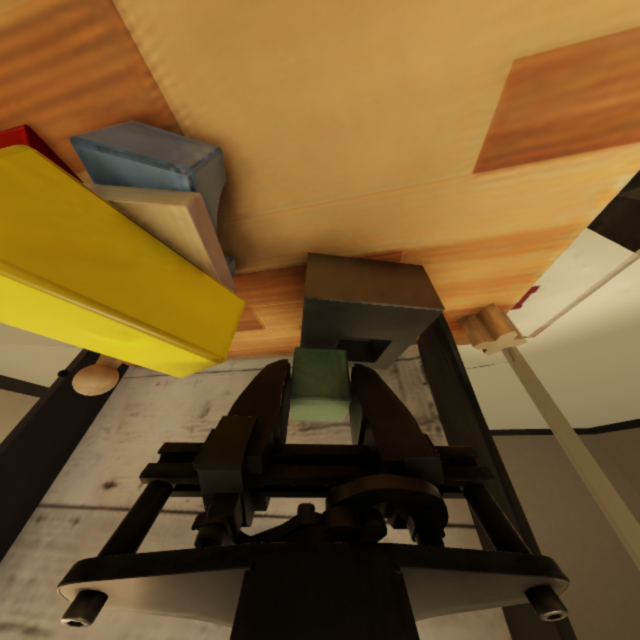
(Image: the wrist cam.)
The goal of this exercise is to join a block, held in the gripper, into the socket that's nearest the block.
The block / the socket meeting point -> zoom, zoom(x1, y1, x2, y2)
zoom(230, 290, 440, 500)
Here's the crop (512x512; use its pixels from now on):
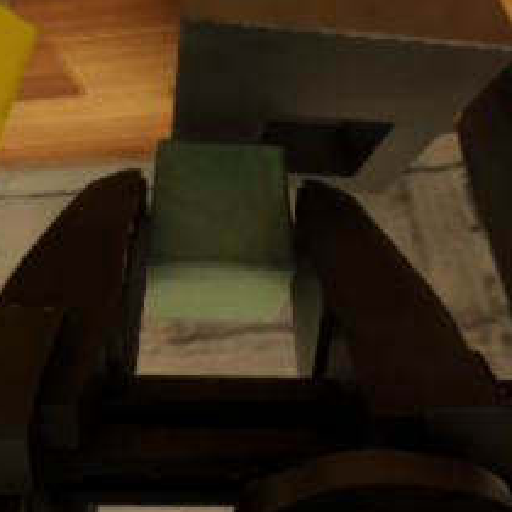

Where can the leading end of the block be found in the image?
[217, 174]

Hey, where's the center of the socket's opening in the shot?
[316, 149]

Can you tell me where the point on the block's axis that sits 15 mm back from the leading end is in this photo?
[216, 229]

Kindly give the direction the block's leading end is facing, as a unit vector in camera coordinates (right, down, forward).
[0.00, -0.69, 0.72]

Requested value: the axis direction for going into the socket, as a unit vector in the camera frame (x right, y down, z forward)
[0.01, -0.79, 0.61]

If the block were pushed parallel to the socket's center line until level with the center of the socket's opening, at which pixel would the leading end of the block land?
[217, 145]

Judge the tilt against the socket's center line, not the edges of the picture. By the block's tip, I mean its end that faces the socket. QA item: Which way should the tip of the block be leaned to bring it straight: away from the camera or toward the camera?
The tip should be leaned 8° toward the camera.

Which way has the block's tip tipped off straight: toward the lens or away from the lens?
Away from the lens, by 8°.

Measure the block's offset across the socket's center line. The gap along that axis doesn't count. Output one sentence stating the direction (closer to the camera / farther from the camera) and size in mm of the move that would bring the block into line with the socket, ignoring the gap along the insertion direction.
Move it 4.6 mm farther from the camera.

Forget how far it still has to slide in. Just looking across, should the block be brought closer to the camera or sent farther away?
farther away

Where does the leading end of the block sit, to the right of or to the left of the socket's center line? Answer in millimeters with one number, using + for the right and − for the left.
-26.1

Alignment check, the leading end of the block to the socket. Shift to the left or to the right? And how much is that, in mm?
26.1 mm right

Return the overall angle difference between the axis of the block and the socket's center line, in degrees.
9
